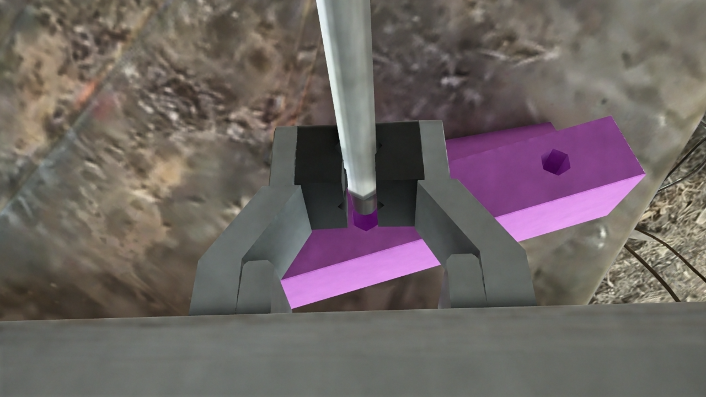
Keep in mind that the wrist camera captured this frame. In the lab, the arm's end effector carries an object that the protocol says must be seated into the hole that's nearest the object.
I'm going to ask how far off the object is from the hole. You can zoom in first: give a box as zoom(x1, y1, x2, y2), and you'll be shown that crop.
zoom(300, 160, 460, 320)
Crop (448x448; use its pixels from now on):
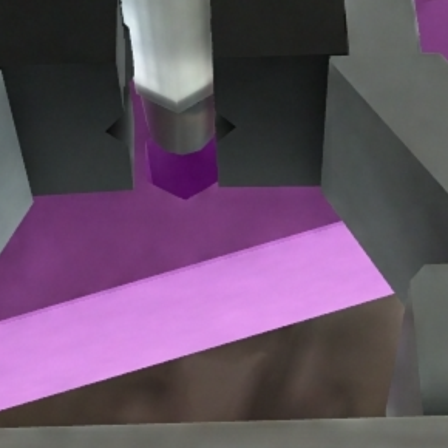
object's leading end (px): (182, 126)
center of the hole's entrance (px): (184, 158)
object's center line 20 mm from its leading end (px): (173, 35)
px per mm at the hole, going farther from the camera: 8.0
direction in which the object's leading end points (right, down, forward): [0.06, 0.39, 0.92]
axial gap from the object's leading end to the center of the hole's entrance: 26.6 mm
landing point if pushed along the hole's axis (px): (192, 221)

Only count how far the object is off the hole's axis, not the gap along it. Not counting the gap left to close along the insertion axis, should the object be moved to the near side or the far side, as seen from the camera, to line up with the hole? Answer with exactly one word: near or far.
far

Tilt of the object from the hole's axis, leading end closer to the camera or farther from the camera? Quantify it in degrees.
farther, 1°

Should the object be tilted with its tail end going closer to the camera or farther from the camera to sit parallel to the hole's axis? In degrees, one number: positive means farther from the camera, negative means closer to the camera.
1
